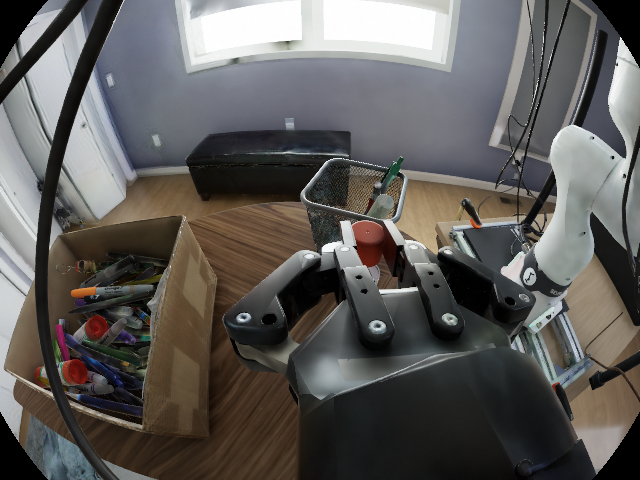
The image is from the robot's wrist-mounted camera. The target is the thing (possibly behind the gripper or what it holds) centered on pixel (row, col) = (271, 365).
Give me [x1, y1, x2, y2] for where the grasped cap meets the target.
[300, 200, 400, 300]
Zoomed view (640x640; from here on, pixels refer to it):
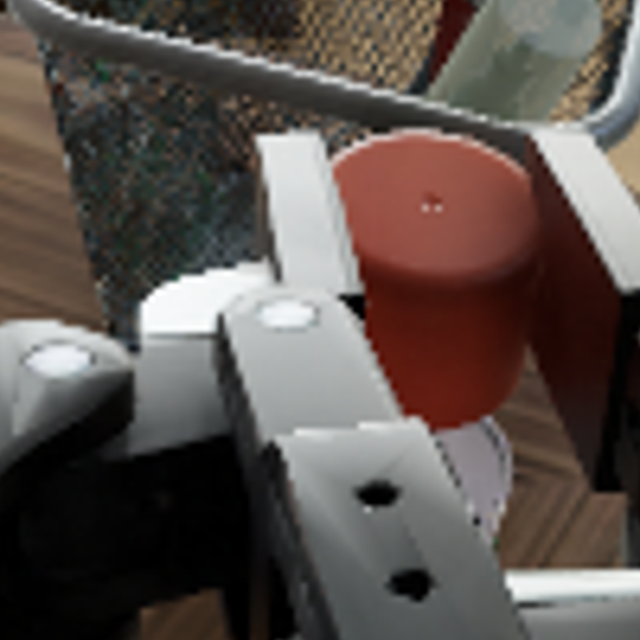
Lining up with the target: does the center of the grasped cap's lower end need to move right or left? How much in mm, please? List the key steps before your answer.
Lower end at [409, 347], target at [420, 459]
Gap along the axis ≈ 20.1 mm
Pushed straight on, it lands at [386, 452]
Its miss has a component of 34.0 px left
Scale that way ≈ 8.14 px/mm
Offset = 34.0 / 8.14 = 4.2 mm
Answer: 4.2 mm right
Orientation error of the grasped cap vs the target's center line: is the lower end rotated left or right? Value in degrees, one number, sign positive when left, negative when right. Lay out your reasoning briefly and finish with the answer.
Lower end at [409, 347]
20 mm back along its center line: [429, 213]
If it were straight, that would be at [434, 223]
The difference has a component of 6.4 px left
At about 9.58 px/mm, that's 6.4 / 9.58 = 0.7 mm
Its rear end leans asin(0.7 / 20) = 2° that way, so its lower end points right
Answer: -2
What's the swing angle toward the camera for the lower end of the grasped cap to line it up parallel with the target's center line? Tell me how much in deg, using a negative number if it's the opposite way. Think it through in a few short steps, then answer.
Lower end at [409, 347]
20 mm back along its center line: [429, 213]
If it were straight, that would be at [434, 223]
The difference has a component of 9.1 px away from the camera
At about 6.78 px/mm, that's 9.1 / 6.78 = 1.3 mm
Its rear end leans asin(1.3 / 20) = 4° that way, so its lower end points toward the camera
Answer: -4
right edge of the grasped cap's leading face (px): [522, 369]
